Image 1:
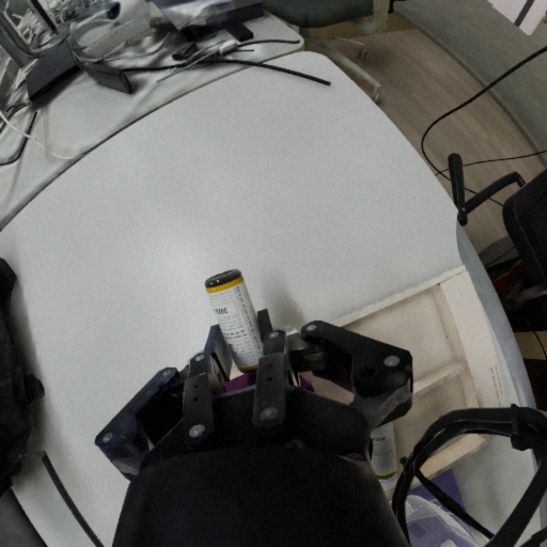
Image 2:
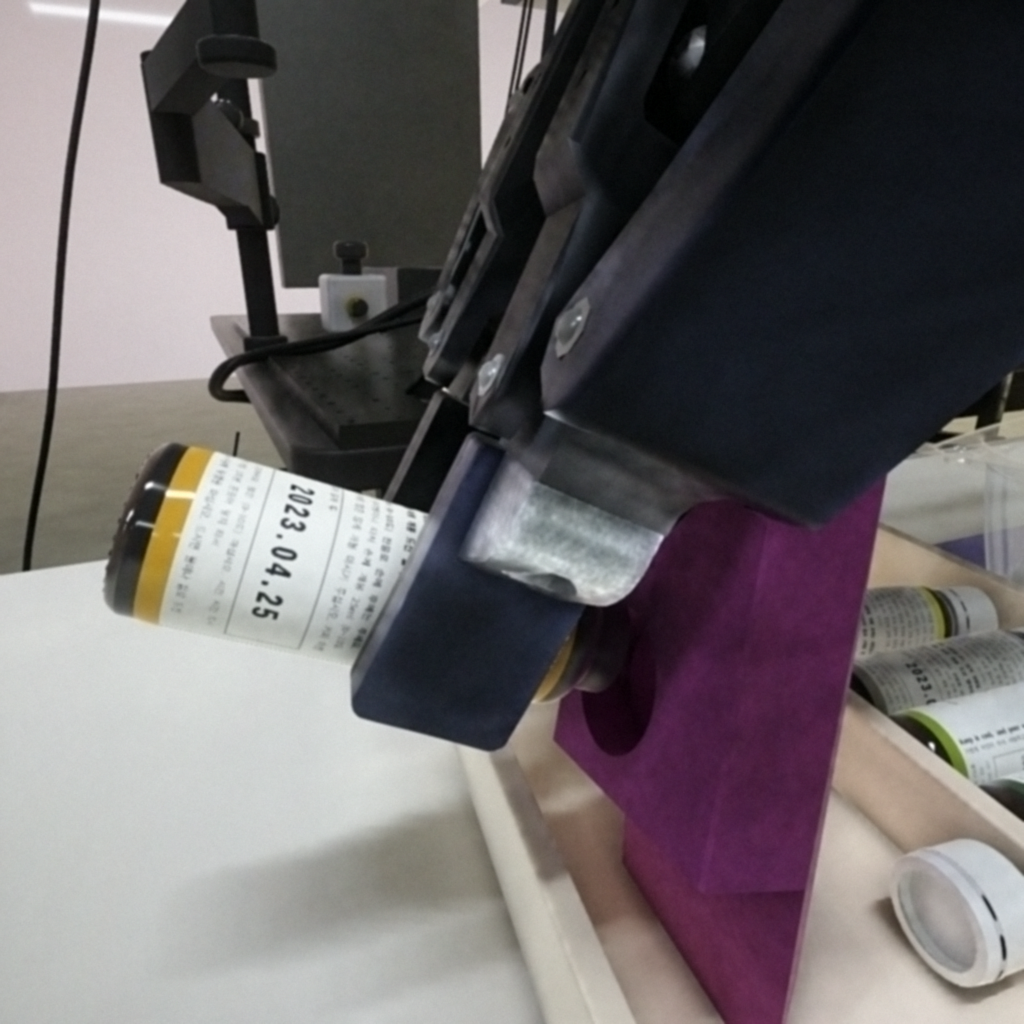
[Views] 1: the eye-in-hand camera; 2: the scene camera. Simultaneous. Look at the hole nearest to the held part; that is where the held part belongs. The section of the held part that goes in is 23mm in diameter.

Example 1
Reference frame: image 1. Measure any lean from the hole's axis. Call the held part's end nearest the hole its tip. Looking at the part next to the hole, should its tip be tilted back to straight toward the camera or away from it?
Its tip should be tilted back toward the camera.

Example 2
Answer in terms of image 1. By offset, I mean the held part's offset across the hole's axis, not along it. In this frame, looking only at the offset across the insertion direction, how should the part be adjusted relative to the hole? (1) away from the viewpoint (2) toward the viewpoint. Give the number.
1

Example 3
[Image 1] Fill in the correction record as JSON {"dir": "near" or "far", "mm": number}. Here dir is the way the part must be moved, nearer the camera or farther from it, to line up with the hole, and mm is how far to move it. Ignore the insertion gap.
{"dir": "far", "mm": 6.9}

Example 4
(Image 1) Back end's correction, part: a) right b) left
b

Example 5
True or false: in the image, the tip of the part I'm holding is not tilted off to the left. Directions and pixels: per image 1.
False

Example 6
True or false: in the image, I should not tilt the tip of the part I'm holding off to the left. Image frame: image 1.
True

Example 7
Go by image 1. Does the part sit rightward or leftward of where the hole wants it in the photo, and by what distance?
Leftward, 2.6 mm

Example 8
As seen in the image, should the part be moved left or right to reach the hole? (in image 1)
Right

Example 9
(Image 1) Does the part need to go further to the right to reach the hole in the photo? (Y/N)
Y
